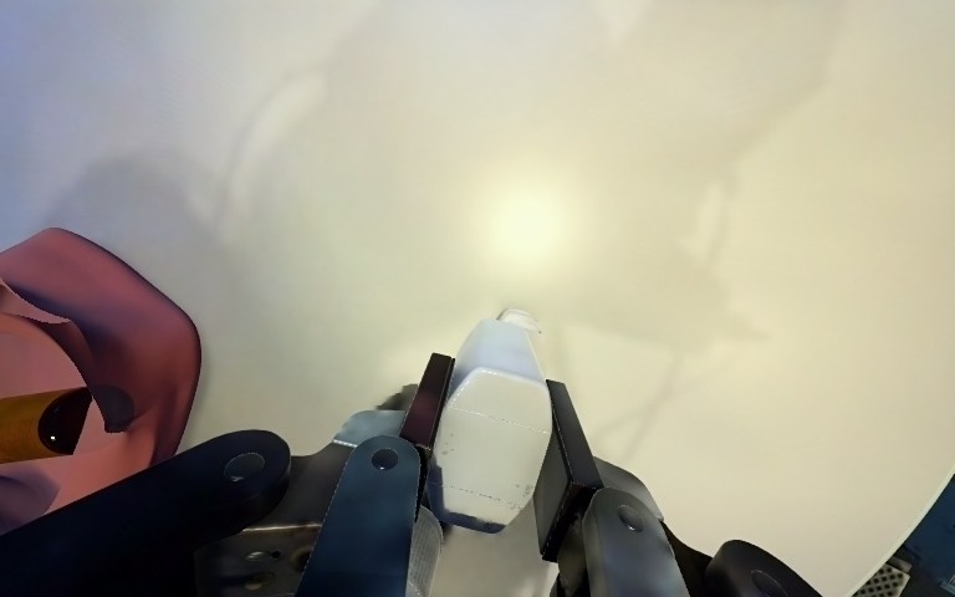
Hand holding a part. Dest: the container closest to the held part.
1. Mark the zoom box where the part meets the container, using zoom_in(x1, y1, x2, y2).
zoom_in(390, 250, 640, 500)
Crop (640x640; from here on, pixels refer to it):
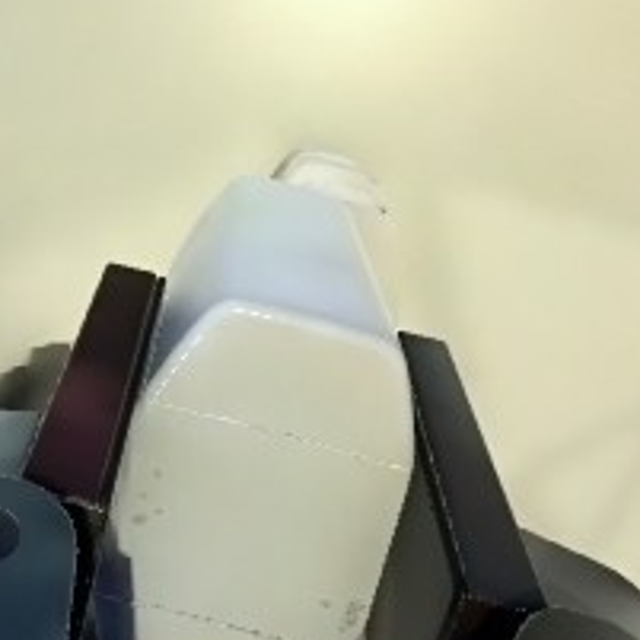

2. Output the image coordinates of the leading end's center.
[253, 322]

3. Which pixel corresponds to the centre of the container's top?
[322, 315]

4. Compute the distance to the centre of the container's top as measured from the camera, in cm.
14.0 cm

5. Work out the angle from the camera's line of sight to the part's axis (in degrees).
26.3

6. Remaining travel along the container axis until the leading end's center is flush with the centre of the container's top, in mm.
15.9 mm

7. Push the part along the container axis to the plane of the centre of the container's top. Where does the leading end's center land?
[256, 296]

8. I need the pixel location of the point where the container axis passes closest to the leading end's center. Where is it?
[328, 344]

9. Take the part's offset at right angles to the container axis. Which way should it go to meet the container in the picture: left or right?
Right

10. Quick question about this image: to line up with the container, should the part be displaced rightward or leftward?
It should be displaced rightward.

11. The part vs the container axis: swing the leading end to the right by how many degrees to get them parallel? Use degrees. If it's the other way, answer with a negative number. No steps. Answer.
1.2

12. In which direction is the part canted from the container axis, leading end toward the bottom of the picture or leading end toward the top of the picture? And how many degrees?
10.4° up

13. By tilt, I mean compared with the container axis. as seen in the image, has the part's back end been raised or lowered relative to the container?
it's been lowered.

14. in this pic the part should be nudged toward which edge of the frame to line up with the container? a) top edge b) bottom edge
b

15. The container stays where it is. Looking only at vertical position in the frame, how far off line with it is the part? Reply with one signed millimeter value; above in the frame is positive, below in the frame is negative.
+3.1 mm

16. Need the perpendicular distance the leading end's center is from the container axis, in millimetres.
11.7
